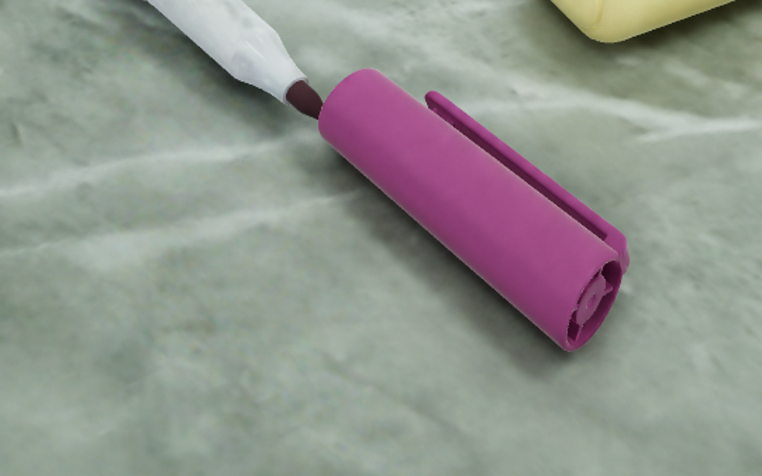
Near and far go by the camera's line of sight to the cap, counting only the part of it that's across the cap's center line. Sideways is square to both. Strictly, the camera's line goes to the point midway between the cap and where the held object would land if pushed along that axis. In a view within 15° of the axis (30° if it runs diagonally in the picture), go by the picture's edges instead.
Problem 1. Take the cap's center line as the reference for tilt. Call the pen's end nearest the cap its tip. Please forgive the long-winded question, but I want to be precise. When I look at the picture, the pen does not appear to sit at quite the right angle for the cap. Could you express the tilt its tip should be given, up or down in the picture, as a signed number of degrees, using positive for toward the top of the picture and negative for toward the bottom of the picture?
+2°
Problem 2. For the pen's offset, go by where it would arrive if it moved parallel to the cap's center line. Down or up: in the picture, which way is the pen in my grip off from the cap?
down
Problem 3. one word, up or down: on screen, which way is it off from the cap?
down
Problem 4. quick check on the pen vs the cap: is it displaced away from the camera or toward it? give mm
toward the camera, 1.5 mm
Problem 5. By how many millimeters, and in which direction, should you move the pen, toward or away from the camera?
1.5 mm away from the camera
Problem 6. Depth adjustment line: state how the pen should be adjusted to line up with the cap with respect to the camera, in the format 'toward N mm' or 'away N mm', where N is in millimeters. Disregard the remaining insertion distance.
away 1.5 mm
